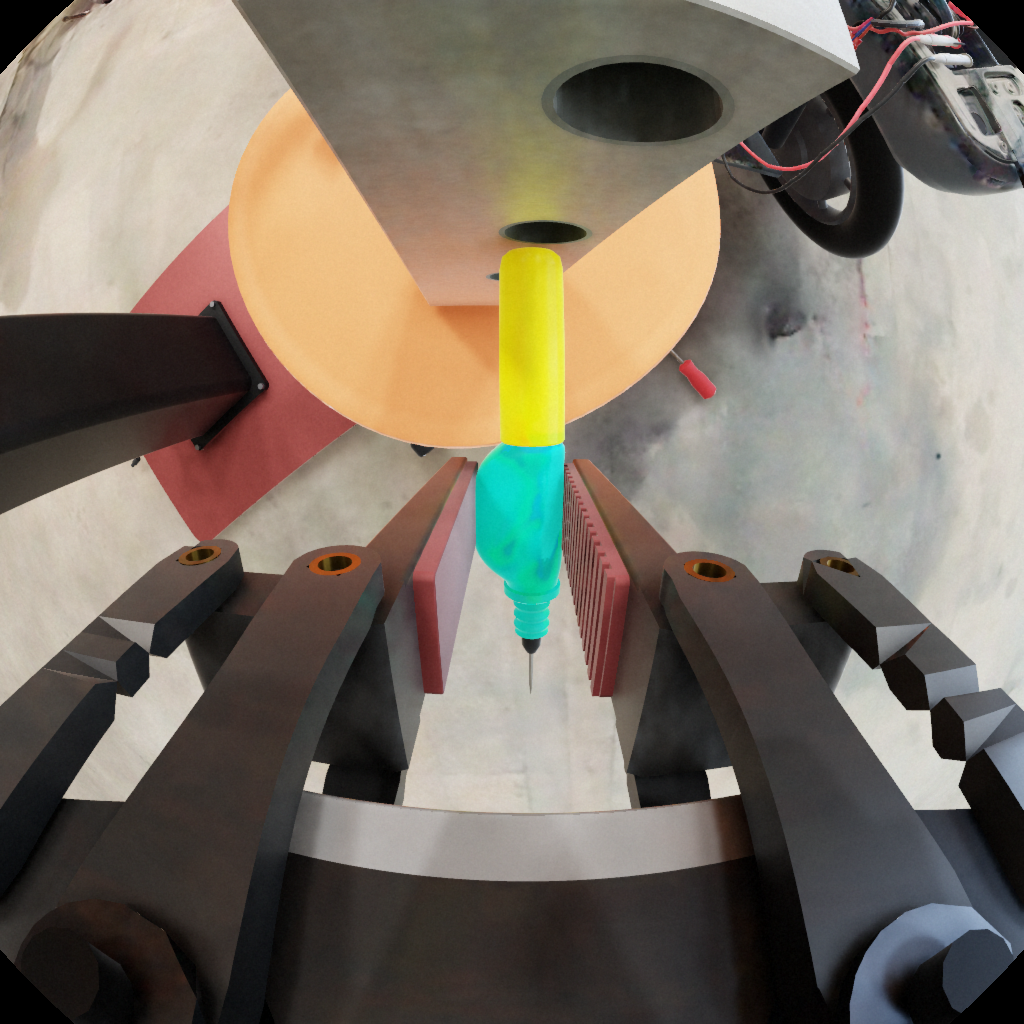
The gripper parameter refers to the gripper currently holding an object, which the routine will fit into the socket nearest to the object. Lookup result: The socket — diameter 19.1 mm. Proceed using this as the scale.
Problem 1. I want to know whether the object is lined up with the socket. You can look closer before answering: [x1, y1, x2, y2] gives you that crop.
[370, 180, 640, 450]
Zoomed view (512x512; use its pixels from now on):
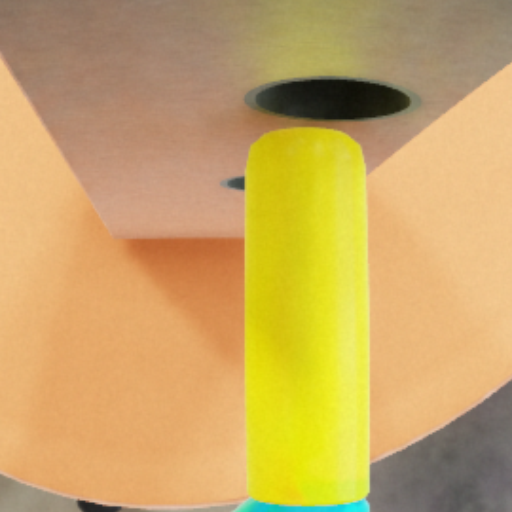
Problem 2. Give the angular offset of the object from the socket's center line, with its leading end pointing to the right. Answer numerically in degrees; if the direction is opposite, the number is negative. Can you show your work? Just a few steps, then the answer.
Leading end at x=305, y=131
30 mm back along its center line: x=307, y=353
If it were straight, that would be at x=303, y=353
The difference has a component of 4.1 px to the right
At about 7.62 px/mm, that's 4.1 / 7.62 = 0.5 mm
Its rear end leans asin(0.5 / 30) = 1° that way, so its leading end points to the left
=> -1
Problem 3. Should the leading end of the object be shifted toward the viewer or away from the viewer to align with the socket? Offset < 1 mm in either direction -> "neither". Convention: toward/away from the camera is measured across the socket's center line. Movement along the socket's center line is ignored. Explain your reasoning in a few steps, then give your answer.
Leading end at x=305, y=131, socket at x=332, y=101
Gap along the axis ≈ 2.5 mm
Pushed straight in, it lands at x=305, y=114
Its miss has a component of 14.0 px away from the viewer
Scale that way ≈ 1.97 px/mm
Offset = 14.0 / 1.97 = 7.1 mm
=> Toward
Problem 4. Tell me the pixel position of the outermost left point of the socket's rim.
x=254, y=100
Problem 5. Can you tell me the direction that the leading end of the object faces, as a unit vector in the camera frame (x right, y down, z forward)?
[-0.01, -0.94, -0.33]
